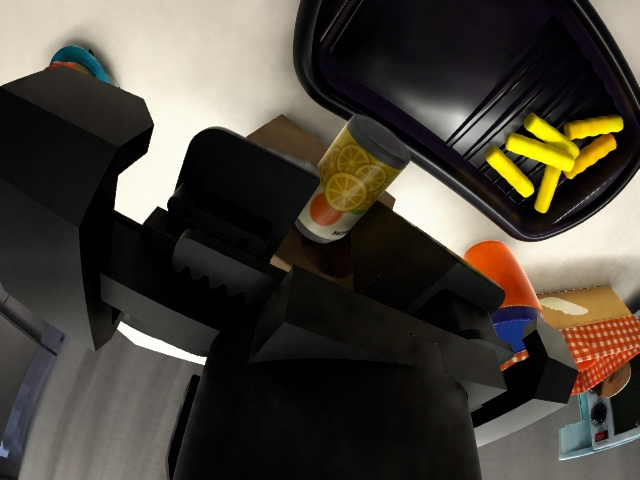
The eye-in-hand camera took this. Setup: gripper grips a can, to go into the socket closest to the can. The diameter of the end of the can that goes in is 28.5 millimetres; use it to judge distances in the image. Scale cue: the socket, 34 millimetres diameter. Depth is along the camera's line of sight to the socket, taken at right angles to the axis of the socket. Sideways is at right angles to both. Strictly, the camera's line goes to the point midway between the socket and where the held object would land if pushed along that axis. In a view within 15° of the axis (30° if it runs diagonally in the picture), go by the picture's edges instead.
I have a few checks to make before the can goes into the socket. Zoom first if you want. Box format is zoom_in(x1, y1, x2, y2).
zoom_in(230, 80, 460, 310)
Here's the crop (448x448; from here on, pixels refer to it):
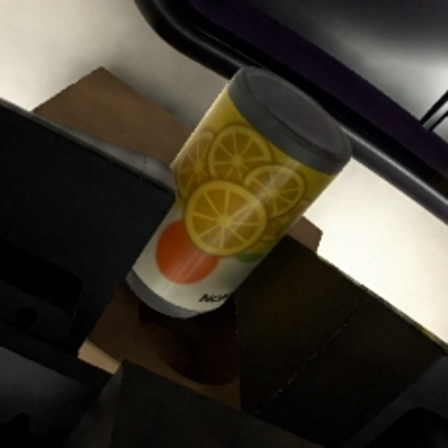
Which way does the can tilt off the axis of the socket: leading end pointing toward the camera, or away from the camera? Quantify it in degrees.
Toward, 5°
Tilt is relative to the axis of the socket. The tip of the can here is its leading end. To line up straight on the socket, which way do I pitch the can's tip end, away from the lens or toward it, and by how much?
Away from the lens, 5°
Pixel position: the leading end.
(165, 279)
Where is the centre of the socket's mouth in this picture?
(198, 325)
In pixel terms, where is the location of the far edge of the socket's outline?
(225, 292)
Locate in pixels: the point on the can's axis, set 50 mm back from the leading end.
(290, 120)
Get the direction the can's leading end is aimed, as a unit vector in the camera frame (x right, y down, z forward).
[-0.50, 0.59, 0.63]
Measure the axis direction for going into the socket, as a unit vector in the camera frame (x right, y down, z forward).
[-0.48, 0.53, 0.70]
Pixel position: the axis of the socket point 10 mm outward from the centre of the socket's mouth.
(219, 303)
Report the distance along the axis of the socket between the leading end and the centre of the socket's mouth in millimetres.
7.2 mm
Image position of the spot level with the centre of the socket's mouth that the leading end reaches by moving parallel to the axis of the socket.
(151, 295)
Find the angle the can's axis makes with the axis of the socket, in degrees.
5°
